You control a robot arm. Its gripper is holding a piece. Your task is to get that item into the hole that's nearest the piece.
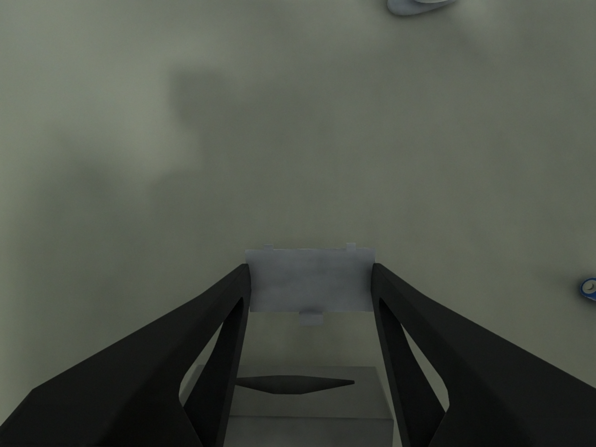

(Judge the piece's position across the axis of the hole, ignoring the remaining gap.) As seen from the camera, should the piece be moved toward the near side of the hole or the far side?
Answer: near

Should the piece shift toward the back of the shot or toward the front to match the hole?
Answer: Toward the front

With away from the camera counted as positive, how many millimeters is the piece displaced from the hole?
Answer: 4.8 mm

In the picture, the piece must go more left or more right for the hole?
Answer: More left
